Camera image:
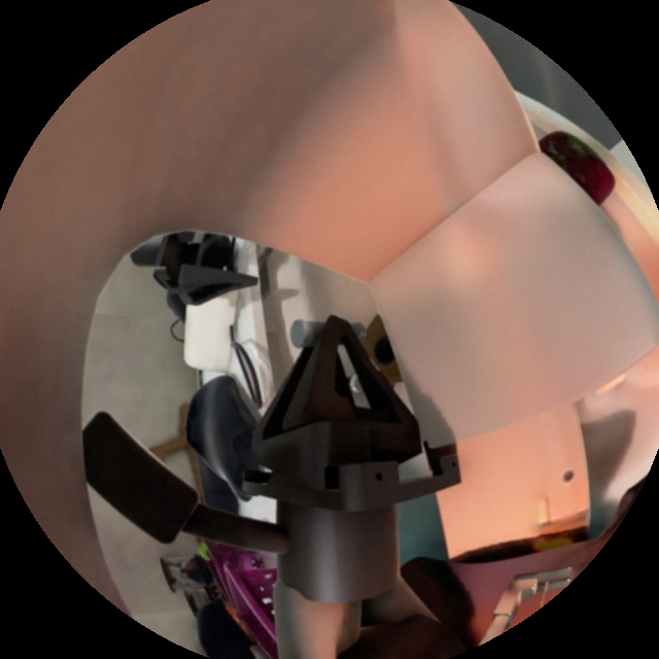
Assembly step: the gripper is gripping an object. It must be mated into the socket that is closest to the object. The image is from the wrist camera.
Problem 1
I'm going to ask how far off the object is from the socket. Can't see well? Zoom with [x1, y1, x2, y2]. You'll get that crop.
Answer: [260, 220, 430, 390]
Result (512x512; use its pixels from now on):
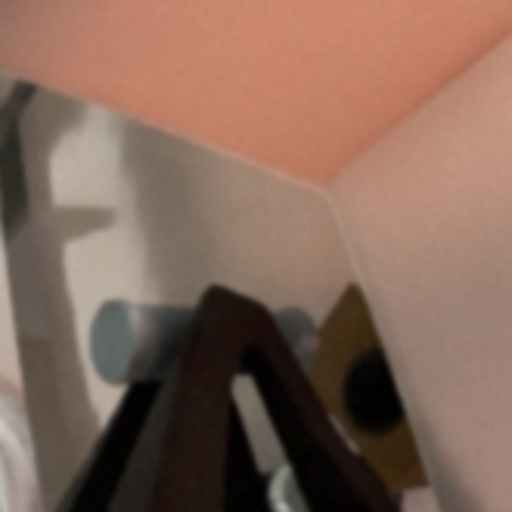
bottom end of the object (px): (293, 342)
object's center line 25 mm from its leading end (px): (211, 342)
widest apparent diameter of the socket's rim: 73 px
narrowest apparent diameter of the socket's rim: 58 px
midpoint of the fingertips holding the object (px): (210, 317)
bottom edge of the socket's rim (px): (371, 429)
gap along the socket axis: 31.0 mm
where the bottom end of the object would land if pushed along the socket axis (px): (372, 351)
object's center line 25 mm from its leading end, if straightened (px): (211, 332)

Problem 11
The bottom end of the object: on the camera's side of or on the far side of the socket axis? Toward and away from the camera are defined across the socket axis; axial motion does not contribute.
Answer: far side

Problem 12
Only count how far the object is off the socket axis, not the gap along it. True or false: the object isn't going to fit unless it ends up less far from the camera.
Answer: True

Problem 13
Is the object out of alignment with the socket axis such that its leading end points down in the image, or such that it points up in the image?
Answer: up

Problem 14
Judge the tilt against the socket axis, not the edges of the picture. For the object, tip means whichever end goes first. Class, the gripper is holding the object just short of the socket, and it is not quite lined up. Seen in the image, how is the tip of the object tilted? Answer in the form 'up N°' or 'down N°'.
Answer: up 4.7°
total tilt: 4.8°
